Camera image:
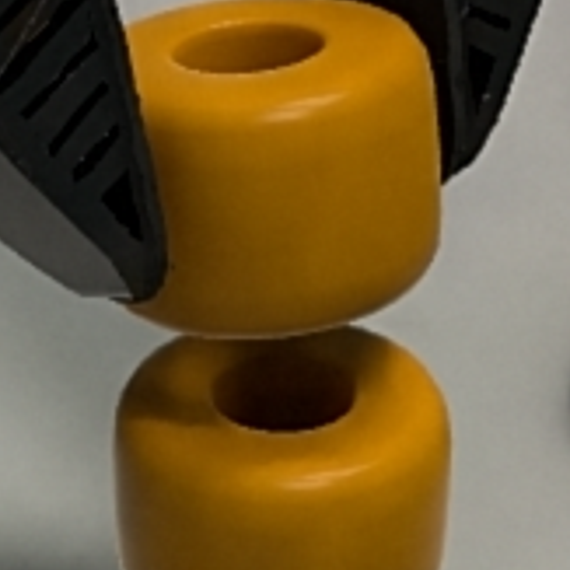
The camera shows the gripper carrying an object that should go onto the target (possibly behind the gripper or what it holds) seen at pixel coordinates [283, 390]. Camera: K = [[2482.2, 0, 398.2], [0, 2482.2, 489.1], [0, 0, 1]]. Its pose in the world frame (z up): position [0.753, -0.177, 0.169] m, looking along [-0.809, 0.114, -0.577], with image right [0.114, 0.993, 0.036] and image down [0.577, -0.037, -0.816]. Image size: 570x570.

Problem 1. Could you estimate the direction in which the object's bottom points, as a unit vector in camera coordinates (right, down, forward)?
[0.07, 0.87, 0.50]

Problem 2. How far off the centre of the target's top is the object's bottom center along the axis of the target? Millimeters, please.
9.8 mm

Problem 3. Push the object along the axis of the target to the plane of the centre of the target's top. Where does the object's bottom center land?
(269, 376)

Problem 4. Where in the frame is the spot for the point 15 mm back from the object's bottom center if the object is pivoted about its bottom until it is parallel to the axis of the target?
(271, 103)

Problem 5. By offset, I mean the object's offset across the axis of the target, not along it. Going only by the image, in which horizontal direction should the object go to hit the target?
Rightward

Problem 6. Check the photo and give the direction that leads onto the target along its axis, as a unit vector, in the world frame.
[0.00, 0.00, -1.00]

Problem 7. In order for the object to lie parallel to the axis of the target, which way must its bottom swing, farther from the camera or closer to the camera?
Farther

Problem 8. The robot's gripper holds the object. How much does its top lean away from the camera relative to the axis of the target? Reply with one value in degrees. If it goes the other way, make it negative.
+5.6

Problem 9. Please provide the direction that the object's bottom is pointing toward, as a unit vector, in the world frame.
[0.11, 0.09, -0.99]

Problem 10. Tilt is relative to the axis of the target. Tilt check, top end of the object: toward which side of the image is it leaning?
Left

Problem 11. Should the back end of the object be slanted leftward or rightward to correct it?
It should be slanted rightward.

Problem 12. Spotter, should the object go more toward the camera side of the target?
Yes

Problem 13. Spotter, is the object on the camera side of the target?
No
